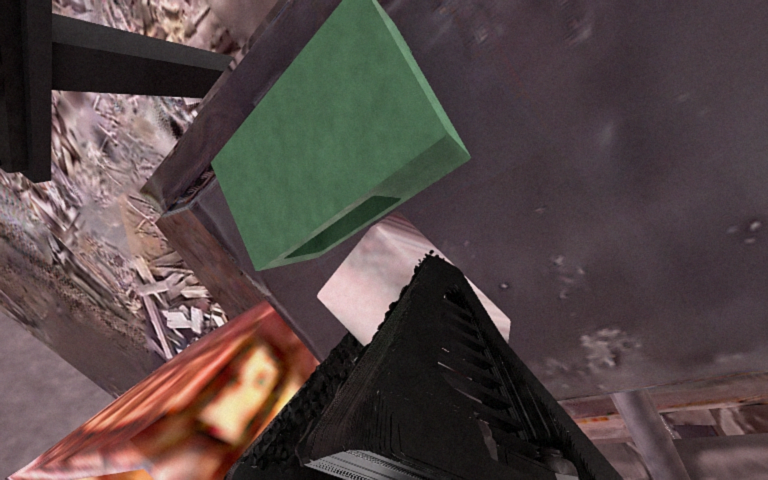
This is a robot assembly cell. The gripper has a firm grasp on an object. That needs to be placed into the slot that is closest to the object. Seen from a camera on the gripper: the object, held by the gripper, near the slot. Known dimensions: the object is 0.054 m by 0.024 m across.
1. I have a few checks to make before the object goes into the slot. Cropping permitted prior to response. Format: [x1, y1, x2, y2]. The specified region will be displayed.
[230, 120, 450, 340]
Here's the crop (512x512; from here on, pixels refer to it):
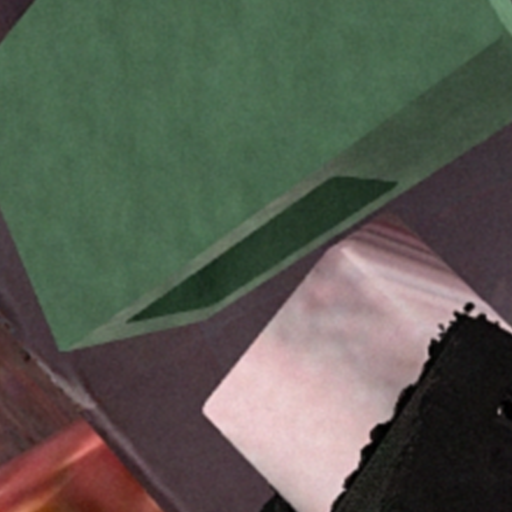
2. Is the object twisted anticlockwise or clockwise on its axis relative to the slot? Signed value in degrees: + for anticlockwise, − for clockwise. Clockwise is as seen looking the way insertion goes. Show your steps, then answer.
Across its leading end, its midline runs from (232, 382) to (362, 224)
Matched to the slot, that would run from (218, 393) to (373, 217)
So it's rolled about 11° anticlockwise
Answer: 11
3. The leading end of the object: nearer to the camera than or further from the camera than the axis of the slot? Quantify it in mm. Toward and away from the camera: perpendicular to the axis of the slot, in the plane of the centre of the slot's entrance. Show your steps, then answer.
Leading end at (288, 313), slot at (260, 253)
Gap along the axis ≈ 13.6 mm
Pushed straight in, it lands at (260, 253)
Its miss has a component of 0.8 px nearer to the camera
Scale that way ≈ 1.19 px/mm
Offset = 0.8 / 1.19 = 0.7 mm
Answer: Nearer, 0.7 mm
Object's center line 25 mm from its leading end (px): (377, 403)
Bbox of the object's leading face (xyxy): [196, 205, 390, 411]
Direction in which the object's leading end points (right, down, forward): [-0.71, -0.70, 0.08]
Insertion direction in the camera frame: [-0.44, -0.89, 0.14]
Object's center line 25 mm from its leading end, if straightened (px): (343, 428)
